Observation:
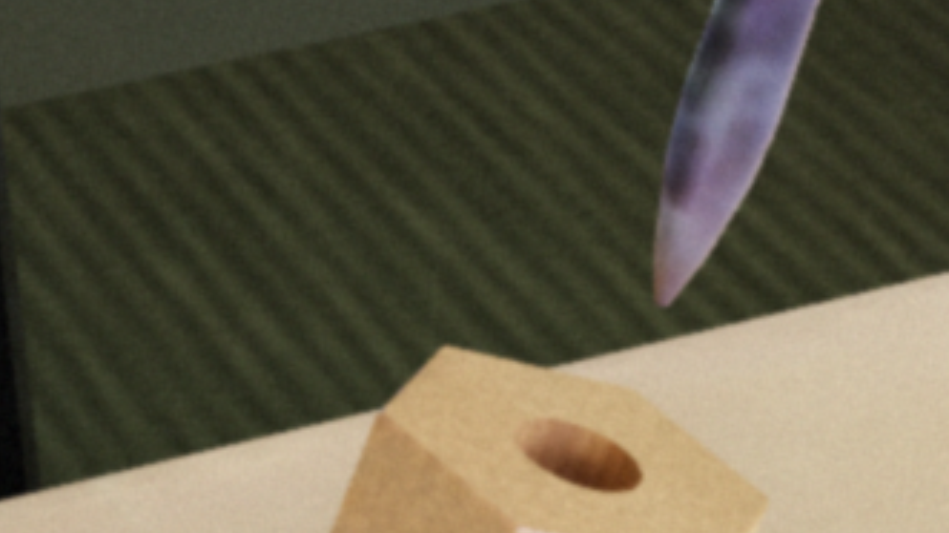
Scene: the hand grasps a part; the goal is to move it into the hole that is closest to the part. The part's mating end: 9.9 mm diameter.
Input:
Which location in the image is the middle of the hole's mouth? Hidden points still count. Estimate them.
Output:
x=577, y=454
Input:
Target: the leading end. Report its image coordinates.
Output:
x=661, y=302
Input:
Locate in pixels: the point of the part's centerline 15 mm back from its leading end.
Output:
x=706, y=174
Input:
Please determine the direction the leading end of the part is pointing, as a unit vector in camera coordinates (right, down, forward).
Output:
[-0.28, 0.83, 0.48]
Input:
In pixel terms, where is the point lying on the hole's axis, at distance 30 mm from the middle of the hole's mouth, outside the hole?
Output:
x=686, y=191
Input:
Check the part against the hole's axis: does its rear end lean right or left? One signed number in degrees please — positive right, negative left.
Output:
-3
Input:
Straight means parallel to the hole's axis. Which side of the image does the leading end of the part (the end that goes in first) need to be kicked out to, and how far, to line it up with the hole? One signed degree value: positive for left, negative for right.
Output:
3°
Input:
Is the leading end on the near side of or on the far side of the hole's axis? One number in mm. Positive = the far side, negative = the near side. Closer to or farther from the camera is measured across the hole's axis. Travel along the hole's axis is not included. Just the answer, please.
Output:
6.2
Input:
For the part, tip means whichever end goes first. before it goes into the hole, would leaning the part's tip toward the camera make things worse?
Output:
no
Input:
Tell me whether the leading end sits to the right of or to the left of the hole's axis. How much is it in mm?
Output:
right, 1.9 mm
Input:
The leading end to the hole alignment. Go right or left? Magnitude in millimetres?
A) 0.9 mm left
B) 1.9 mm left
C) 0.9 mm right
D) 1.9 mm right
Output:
B
